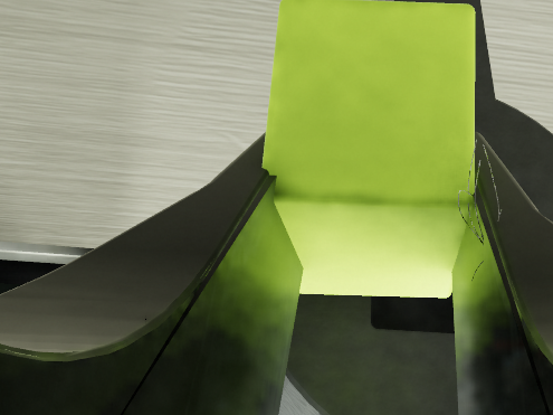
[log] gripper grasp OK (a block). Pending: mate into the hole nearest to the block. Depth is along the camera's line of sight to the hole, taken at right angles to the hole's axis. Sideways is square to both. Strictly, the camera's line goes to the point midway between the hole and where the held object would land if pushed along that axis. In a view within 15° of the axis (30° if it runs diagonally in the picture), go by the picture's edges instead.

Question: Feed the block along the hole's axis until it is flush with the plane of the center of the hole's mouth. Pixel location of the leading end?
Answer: [344, 280]
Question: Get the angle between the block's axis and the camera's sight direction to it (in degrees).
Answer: 15.7°
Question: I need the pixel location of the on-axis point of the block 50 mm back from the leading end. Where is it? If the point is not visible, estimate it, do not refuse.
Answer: [372, 97]
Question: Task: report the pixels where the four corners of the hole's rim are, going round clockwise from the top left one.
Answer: [373, 172], [513, 185], [524, 338], [370, 328]
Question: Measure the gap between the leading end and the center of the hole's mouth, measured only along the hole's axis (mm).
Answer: 28.9 mm
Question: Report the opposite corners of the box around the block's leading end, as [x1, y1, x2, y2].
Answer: [295, 136, 453, 299]
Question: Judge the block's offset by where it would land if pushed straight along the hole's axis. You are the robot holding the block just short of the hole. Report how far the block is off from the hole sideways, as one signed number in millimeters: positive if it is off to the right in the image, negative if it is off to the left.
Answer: -13.7 mm
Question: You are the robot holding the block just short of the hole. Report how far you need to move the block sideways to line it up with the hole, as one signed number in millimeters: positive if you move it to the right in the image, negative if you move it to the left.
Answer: +13.7 mm
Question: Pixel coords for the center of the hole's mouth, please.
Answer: [446, 252]
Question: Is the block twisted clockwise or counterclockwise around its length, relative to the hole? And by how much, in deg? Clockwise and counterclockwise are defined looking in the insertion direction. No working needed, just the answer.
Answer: Clockwise, 1.3°
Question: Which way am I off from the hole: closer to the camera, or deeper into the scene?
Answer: Closer to the camera.
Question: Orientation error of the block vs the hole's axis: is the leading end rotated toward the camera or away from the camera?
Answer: Away
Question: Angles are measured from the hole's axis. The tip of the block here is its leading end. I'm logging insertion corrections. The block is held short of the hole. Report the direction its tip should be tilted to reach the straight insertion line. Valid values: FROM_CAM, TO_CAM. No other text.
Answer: TO_CAM
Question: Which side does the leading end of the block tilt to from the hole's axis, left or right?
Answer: Right
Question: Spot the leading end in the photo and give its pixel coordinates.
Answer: [377, 214]
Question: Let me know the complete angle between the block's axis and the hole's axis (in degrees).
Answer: 15.2°
